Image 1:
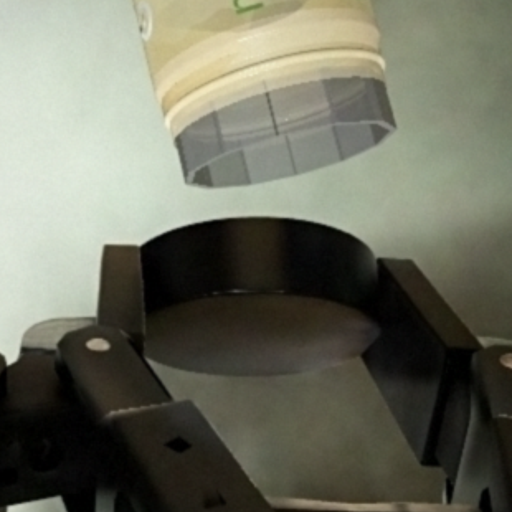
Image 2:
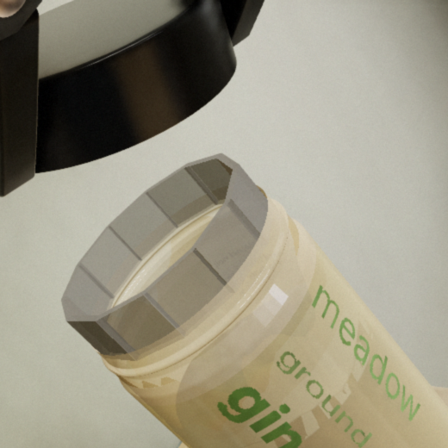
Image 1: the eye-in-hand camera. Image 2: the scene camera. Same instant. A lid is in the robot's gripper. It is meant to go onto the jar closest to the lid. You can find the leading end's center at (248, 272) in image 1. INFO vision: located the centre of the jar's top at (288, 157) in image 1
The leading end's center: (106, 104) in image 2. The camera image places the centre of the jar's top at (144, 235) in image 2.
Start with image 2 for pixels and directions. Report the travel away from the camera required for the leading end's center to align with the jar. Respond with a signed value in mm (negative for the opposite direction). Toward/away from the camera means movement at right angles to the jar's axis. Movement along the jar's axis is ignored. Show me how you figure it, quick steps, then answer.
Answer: Image 2: leading end at (106, 104), jar at (144, 235)
Image 1: leading end at (248, 272), jar at (288, 157)
Let g be the gap along the axis, d the offset away from image 2's camera, and s the offset to the right in image 2
s ≈ 10.7 mm
In image 2 it looks 22.0 mm out along the axis: 0.94 g + 0.33 d - 0.01 s = 22.0
In image 1 it looks -13.0 mm across the axis (right is positive): -0.67 d - 0.74 s = -13.0
Solving: g = 20.9 mm, d = 7.6 mm
Answer: -7.6
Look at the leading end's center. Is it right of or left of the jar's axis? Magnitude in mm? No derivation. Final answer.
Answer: 10.7 mm right
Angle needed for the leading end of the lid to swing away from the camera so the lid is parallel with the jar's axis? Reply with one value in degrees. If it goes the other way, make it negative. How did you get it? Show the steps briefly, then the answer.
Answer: If it were straight, the lid would be seen about 80° from end-on
It's seen about 72° from end-on
Its tail end leans 80 - 72 = 8° toward the camera, so its leading end points away from the camera
Answer: -8
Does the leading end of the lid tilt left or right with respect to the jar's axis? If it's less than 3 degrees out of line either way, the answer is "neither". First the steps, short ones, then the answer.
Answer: Leading end at (106, 104)
10 mm back along its center line: (85, 51)
If it were straight, that would be at (68, 61)
The difference has a component of 19.4 px right
At about 5.82 px/mm, that's 19.4 / 5.82 = 3.3 mm
Its tail end leans asin(3.3 / 10) = 19° that way, so its leading end points left
Answer: left
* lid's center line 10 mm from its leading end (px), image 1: (250, 319)
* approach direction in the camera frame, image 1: [-0.20, -0.96, 0.19]
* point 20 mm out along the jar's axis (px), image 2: (70, 156)
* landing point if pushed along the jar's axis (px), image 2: (178, 187)
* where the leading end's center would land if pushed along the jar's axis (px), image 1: (224, 172)
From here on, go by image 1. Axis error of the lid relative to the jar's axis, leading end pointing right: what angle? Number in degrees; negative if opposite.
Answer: 9
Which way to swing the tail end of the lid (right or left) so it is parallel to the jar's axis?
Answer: right
